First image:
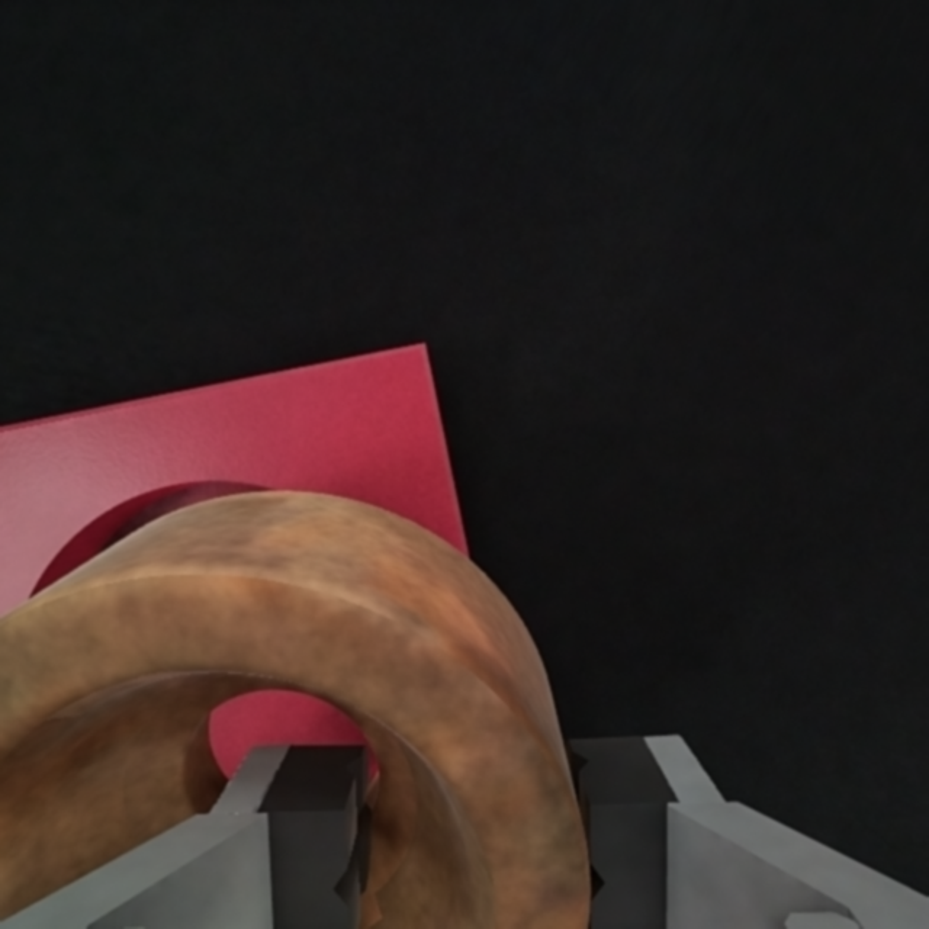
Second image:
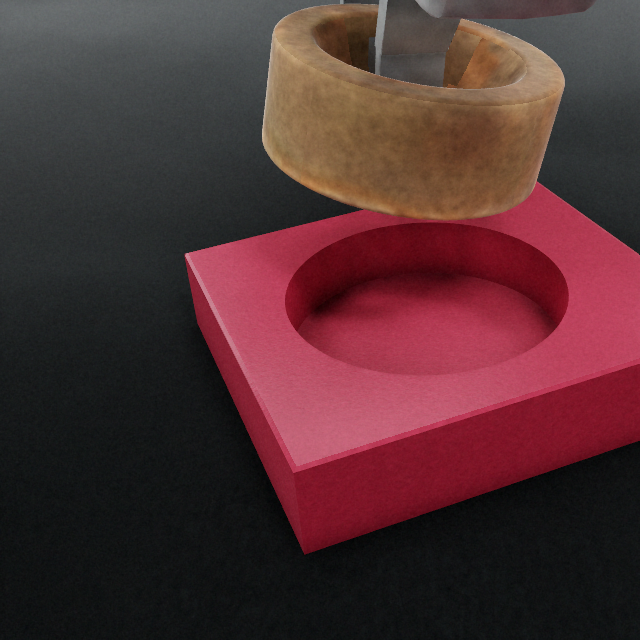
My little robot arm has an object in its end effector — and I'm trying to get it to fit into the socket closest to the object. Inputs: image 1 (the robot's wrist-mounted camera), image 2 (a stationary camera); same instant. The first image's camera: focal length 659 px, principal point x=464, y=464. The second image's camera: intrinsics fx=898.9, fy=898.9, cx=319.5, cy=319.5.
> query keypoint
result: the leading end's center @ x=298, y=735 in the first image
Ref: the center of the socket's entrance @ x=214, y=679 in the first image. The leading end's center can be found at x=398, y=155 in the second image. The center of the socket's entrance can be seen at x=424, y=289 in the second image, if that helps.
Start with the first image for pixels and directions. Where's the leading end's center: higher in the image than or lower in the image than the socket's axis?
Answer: Higher
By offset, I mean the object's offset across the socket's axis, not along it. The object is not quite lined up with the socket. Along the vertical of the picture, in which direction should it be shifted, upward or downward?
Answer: Downward
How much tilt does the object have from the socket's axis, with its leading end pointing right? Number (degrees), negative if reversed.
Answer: 2
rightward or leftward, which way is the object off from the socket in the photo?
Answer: rightward
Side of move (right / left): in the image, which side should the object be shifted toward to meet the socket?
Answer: Left
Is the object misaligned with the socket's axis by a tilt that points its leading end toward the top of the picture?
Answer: Yes
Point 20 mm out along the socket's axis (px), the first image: x=173, y=718
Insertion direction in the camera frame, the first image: [-0.04, 0.00, 1.00]
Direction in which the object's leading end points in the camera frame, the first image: [0.00, -0.21, 0.98]
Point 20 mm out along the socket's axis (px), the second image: x=422, y=226
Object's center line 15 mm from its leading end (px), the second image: x=408, y=105
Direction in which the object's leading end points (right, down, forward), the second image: [-0.13, 0.82, 0.56]
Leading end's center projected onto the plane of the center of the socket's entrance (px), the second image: x=401, y=250
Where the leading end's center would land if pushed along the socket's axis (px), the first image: x=331, y=672
